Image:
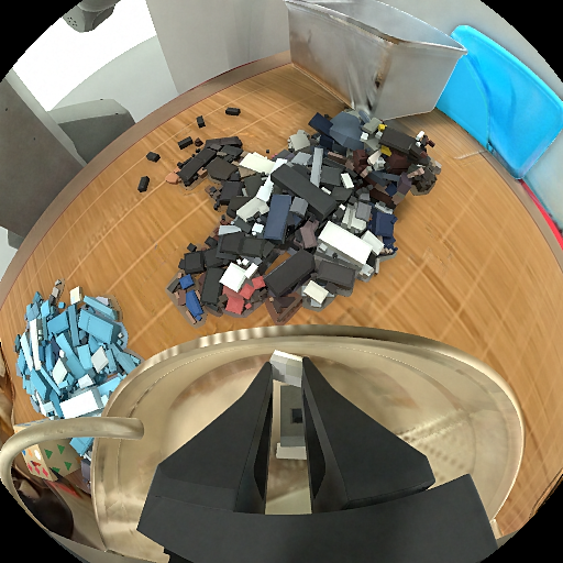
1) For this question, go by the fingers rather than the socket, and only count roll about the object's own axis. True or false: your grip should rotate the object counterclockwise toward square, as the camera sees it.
True
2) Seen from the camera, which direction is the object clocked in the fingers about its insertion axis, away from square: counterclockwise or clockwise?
clockwise
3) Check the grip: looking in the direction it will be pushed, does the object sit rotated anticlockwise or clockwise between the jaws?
It sits rotated clockwise between the jaws.
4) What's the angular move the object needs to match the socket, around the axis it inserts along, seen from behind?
20.8 degrees counterclockwise
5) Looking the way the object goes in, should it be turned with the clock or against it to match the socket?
Against it
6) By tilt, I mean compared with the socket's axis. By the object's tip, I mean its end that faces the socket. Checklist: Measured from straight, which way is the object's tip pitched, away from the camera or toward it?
The tip is pitched 9.0° away from the camera.
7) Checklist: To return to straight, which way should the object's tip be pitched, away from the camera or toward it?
The tip should be pitched 9.0° toward the camera.
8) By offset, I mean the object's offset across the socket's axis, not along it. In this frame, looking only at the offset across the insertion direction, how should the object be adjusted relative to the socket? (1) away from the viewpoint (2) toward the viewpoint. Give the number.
2
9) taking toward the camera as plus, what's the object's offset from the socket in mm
-1.7 mm
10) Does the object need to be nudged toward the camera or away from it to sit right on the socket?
Toward it
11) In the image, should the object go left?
No
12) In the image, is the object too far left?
Yes
